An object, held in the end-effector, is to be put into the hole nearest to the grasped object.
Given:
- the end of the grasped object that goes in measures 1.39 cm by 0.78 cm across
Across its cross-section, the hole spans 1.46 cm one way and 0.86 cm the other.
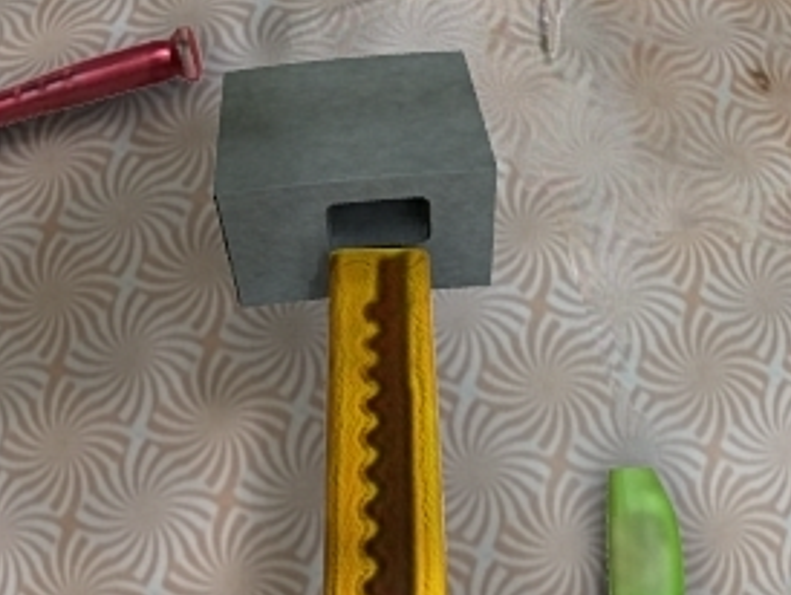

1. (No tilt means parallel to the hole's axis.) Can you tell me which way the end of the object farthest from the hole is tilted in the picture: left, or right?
Left
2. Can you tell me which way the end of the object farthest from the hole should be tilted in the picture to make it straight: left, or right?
Right
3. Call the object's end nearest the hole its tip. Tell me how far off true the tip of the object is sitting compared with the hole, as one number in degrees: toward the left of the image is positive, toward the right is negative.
-4°
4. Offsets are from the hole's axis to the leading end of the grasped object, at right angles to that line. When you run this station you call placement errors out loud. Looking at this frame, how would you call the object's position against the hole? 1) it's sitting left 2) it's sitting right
1
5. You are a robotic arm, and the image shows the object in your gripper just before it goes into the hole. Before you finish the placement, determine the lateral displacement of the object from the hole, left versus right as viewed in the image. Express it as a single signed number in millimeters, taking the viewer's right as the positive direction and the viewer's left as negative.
-0.6 mm
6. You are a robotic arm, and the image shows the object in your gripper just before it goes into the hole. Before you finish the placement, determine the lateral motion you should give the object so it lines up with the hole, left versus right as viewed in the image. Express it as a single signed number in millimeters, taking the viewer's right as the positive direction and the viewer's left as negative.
+0.6 mm
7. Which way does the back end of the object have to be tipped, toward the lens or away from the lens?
Toward the lens
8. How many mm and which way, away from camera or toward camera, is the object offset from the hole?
5.3 mm away from the camera.
